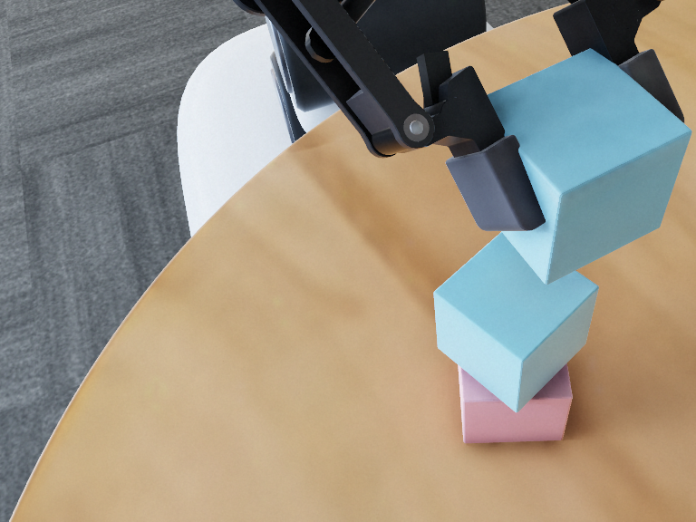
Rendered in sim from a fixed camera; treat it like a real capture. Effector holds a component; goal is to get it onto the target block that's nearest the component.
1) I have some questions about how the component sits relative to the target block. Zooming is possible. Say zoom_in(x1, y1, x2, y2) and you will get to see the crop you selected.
zoom_in(316, 110, 696, 490)
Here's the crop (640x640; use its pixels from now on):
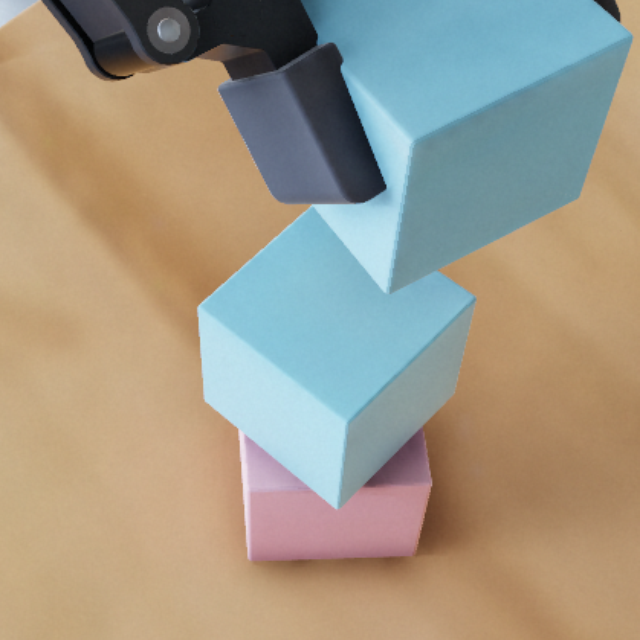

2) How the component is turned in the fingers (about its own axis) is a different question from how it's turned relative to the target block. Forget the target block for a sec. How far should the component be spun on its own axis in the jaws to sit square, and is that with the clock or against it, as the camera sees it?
8 degrees against the clock

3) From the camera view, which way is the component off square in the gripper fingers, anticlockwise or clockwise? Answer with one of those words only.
clockwise

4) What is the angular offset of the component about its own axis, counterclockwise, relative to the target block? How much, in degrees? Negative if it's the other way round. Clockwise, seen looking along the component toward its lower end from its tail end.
-16

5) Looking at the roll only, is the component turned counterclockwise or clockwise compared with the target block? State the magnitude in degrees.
16 degrees clockwise

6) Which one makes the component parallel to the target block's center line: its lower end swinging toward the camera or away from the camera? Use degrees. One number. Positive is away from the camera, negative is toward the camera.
0

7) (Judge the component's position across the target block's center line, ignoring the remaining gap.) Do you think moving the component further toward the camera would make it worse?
No

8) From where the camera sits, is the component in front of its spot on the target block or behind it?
behind
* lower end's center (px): x=415, y=170
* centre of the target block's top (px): x=335, y=301
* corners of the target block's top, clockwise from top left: x=194, y=306, x=324, y=191, x=480, y=296, x=348, y=425
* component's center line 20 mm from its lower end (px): x=432, y=67
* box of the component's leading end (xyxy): [259, 58, 581, 298]
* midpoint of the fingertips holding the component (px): x=435, y=89
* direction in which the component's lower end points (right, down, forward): [0.11, 0.58, 0.81]
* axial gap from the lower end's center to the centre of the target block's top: 3.0 cm
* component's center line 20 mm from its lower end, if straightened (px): x=430, y=68
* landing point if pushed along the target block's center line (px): x=397, y=292
